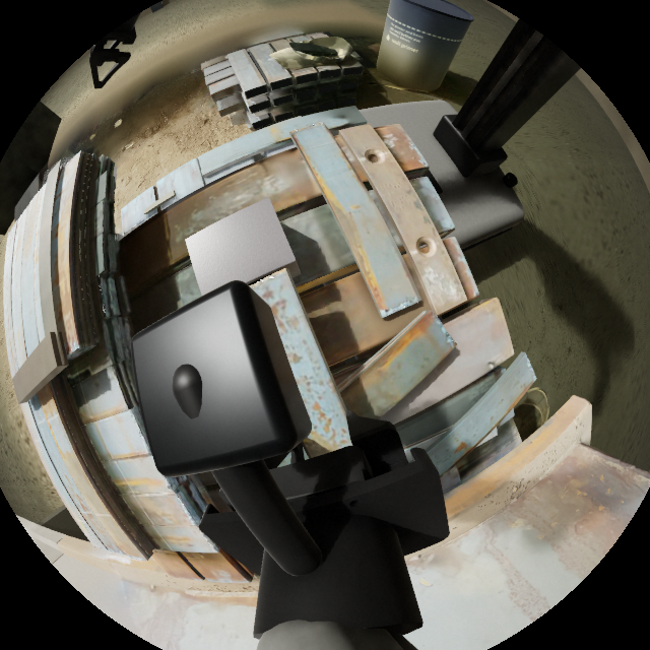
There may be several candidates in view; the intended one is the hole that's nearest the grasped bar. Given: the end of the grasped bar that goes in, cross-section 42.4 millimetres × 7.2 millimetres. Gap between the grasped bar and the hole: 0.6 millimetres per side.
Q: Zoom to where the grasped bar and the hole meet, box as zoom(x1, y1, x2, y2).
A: zoom(130, 150, 450, 470)
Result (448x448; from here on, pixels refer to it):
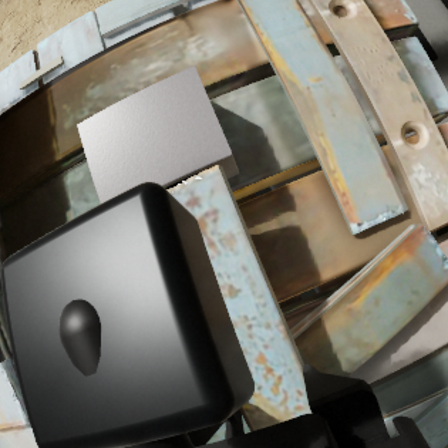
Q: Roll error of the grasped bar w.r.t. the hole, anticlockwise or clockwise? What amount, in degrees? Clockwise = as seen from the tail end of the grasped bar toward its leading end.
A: anticlockwise, 13 degrees
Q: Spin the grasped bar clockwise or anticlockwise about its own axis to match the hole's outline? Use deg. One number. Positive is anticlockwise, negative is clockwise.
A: -13
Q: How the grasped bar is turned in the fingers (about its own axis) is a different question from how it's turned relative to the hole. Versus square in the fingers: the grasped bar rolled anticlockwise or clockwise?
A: anticlockwise
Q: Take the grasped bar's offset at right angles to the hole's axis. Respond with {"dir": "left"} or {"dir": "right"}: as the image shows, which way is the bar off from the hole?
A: {"dir": "right"}
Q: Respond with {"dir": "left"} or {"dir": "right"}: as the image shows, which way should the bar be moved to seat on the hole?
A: {"dir": "left"}
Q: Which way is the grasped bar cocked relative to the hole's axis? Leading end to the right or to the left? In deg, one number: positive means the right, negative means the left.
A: 1
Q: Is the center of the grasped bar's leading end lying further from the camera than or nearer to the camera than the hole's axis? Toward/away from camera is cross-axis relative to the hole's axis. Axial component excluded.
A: nearer
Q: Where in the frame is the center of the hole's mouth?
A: x=176, y=184
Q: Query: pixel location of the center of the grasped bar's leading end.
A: x=184, y=181
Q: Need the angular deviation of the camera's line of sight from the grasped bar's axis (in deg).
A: 75 degrees
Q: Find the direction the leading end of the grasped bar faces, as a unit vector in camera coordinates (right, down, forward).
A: [-0.38, -0.92, 0.01]
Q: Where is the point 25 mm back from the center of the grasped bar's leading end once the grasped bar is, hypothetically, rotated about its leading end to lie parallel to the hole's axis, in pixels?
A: x=201, y=225
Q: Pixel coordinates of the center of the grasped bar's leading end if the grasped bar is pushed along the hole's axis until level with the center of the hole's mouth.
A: x=181, y=174
